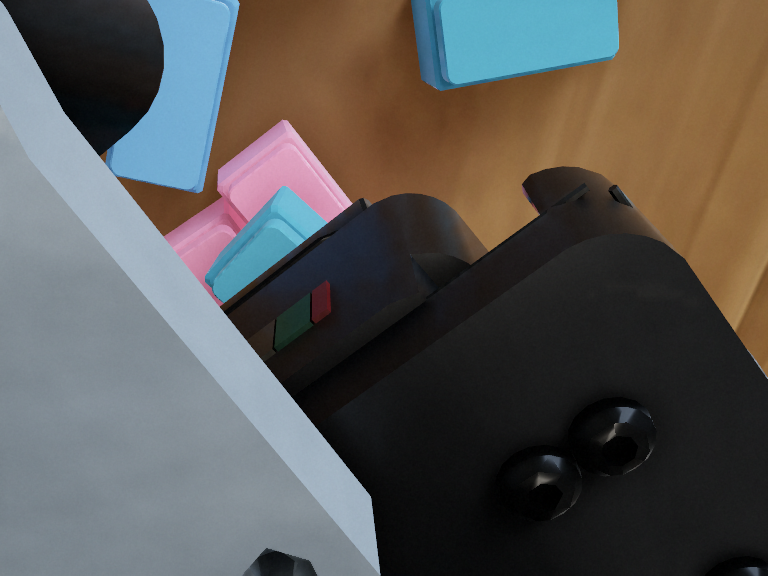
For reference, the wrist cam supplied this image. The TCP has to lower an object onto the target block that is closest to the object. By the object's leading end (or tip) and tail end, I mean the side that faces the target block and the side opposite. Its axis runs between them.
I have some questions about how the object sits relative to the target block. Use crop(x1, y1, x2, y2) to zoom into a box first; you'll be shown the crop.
crop(100, 40, 530, 470)
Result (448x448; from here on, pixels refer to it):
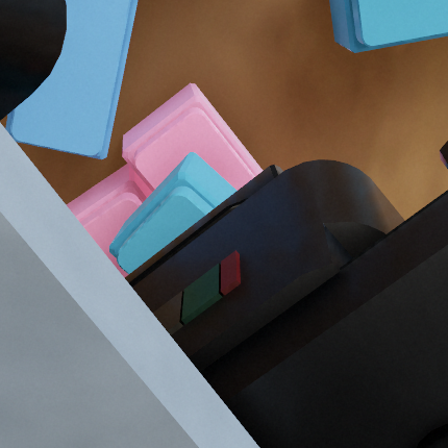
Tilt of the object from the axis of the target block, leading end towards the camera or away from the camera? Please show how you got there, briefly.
Leading end at (235, 256)
10 mm back along its center line: (231, 274)
If it were straight, that would be at (241, 275)
The difference has a component of 3.4 px towards the camera
At about 5.09 px/mm, that's 3.4 / 5.09 = 0.7 mm
Its tail end leans asin(0.7 / 10) = 4° that way, so its leading end points away from the camera
=> away
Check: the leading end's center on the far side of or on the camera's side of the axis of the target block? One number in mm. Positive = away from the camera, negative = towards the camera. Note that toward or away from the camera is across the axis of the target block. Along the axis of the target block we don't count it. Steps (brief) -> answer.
Leading end at (235, 256), target block at (221, 205)
Gap along the axis ≈ 13.3 mm
Pushed straight on, it lands at (228, 234)
Its miss has a component of 30.3 px away from the camera
Scale that way ≈ 4.63 px/mm
Offset = 30.3 / 4.63 = 6.5 mm
=> 6.5
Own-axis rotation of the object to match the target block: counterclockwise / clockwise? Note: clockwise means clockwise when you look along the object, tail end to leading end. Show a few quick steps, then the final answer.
Across its leading end, its midline runs from (156, 187) to (310, 322)
Matched to the target block, that would run from (170, 174) to (297, 333)
So it's rolled about 10° counterclockwise
=> clockwise
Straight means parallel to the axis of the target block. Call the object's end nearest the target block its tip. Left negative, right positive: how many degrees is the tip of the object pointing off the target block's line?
10°
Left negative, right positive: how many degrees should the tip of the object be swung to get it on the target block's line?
-10°
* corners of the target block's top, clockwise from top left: (127, 161), (198, 105), (309, 246), (243, 296)
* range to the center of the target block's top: 18.2 cm
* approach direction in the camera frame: [-0.17, -0.34, 0.92]
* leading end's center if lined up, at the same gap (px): (228, 225)
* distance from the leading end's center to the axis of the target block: 6.6 mm
